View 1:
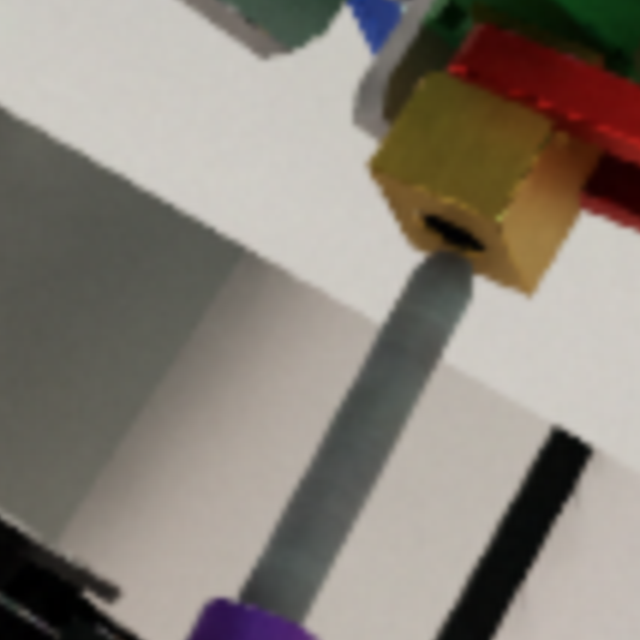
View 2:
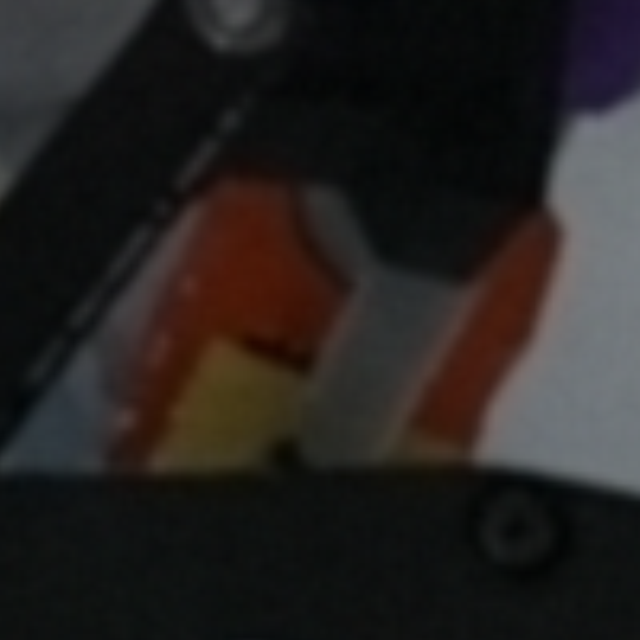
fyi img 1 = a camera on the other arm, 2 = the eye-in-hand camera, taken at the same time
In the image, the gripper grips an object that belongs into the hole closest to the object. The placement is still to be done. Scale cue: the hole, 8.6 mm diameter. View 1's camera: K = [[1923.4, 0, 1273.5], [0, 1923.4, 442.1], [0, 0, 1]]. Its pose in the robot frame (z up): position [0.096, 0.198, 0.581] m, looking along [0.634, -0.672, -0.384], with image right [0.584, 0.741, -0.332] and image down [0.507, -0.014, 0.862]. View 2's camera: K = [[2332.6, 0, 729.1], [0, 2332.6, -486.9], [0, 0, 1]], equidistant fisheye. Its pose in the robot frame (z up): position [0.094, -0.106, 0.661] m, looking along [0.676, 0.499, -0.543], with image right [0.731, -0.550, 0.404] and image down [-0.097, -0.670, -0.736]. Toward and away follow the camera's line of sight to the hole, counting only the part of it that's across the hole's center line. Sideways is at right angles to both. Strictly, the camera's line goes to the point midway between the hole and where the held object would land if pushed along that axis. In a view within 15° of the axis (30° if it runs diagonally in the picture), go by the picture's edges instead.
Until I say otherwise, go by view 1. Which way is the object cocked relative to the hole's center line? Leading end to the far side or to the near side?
Far side
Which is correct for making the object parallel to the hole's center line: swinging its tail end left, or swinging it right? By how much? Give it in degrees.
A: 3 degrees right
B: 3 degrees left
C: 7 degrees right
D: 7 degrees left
B
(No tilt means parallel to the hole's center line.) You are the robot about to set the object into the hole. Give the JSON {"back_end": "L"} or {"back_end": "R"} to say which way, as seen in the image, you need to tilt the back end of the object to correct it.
{"back_end": "L"}
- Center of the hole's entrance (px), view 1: x=451, y=234
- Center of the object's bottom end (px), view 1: x=455, y=258
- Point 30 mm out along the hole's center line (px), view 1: x=334, y=429
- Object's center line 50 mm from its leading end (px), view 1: x=274, y=603
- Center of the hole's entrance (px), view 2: x=311, y=483
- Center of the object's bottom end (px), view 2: x=329, y=448
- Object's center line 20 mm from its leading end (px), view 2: x=405, y=312
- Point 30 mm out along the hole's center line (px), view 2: x=427, y=299
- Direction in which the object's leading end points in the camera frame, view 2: [-0.40, 0.78, 0.49]
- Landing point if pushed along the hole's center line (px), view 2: x=319, y=464
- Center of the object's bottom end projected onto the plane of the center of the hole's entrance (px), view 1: x=466, y=240
